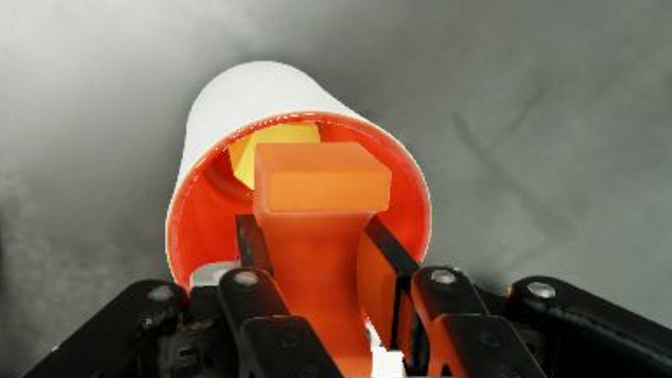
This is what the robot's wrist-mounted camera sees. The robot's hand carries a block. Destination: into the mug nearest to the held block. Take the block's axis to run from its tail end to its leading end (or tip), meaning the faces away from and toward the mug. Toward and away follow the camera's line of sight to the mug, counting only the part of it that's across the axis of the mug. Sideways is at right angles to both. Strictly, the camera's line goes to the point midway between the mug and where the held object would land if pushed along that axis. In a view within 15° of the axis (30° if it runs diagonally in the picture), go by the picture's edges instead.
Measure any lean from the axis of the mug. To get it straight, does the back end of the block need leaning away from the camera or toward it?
Away from the camera
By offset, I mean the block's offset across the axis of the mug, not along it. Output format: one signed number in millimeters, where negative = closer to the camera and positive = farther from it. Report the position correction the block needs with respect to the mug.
11.6
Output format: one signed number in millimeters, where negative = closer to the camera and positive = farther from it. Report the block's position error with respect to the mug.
-11.6
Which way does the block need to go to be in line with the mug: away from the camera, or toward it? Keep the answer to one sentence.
It needs to go away from the camera.
